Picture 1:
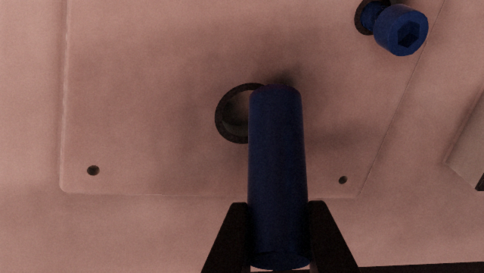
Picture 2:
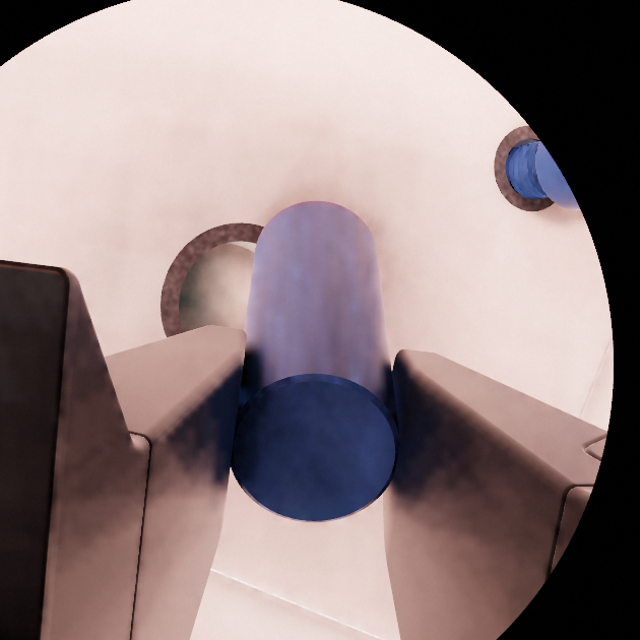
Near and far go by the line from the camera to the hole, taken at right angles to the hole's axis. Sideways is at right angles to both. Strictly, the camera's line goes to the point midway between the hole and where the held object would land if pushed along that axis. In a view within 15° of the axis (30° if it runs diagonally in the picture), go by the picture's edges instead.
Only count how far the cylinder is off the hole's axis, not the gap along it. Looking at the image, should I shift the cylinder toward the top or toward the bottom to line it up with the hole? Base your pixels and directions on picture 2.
Shift it toward the bottom of the image.
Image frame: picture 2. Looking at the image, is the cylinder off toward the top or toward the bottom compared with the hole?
It's off toward the top of the image.
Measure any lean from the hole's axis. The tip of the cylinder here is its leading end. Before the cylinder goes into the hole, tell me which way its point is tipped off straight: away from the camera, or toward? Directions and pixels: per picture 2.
Away
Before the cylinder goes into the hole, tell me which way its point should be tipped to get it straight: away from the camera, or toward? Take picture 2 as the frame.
Toward
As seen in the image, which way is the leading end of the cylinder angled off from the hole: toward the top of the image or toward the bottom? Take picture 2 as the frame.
top
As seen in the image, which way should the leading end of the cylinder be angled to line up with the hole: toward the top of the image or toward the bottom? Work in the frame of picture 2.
bottom
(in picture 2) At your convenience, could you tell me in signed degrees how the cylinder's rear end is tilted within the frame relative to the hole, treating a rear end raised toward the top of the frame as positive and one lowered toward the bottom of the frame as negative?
-23°
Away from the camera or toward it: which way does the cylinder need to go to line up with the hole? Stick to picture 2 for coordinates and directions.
toward
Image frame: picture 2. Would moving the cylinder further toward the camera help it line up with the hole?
Yes
